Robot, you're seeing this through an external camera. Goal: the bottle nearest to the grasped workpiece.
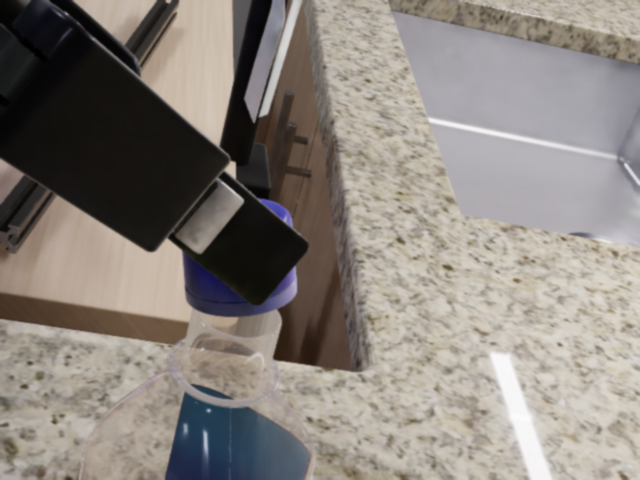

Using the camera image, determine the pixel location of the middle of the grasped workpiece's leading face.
(241, 293)

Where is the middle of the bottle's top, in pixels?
(237, 313)

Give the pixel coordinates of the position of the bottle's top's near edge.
(231, 339)

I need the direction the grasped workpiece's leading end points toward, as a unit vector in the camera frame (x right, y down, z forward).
[0.04, 0.93, 0.37]

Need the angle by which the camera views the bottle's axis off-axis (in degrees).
56

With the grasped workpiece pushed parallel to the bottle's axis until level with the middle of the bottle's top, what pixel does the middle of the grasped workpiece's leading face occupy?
(236, 313)

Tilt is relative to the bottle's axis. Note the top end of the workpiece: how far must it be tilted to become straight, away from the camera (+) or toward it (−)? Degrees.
-7°

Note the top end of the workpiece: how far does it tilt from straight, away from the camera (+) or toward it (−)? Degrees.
7°

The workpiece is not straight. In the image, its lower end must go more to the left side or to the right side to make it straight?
left
